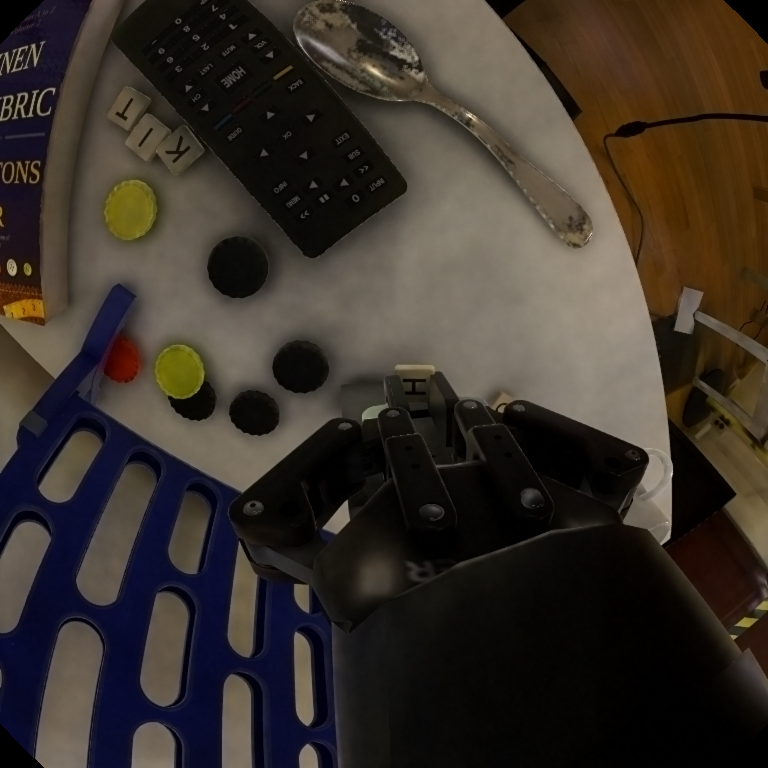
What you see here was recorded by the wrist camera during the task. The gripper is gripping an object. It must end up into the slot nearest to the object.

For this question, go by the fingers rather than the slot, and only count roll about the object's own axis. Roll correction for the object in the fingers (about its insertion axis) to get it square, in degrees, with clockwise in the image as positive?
-10°

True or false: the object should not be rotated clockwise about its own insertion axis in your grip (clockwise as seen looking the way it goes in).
True

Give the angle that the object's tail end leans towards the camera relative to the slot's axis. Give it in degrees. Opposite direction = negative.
-3

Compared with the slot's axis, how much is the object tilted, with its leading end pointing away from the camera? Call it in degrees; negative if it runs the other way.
-3

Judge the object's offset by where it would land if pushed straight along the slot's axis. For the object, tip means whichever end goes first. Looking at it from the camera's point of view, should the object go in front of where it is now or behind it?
behind

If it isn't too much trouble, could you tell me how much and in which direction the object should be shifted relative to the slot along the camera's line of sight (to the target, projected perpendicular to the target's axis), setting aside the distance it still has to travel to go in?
1.7 mm away from the camera

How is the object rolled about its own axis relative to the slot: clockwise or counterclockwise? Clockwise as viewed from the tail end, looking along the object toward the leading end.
Clockwise

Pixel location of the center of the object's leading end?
(414, 400)

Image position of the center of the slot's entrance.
(414, 414)

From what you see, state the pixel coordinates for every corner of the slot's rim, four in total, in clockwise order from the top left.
(394, 412), (432, 408), (435, 416), (396, 420)

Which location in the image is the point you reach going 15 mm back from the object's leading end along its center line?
(414, 374)

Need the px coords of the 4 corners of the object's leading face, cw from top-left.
(395, 397), (432, 398), (433, 403), (395, 403)

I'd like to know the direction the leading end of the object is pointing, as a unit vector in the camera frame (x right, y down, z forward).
[0.03, 0.87, 0.49]

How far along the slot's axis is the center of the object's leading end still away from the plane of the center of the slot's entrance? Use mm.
10.1 mm

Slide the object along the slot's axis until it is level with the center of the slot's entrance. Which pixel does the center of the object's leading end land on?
(413, 416)

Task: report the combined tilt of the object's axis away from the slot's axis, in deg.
4°
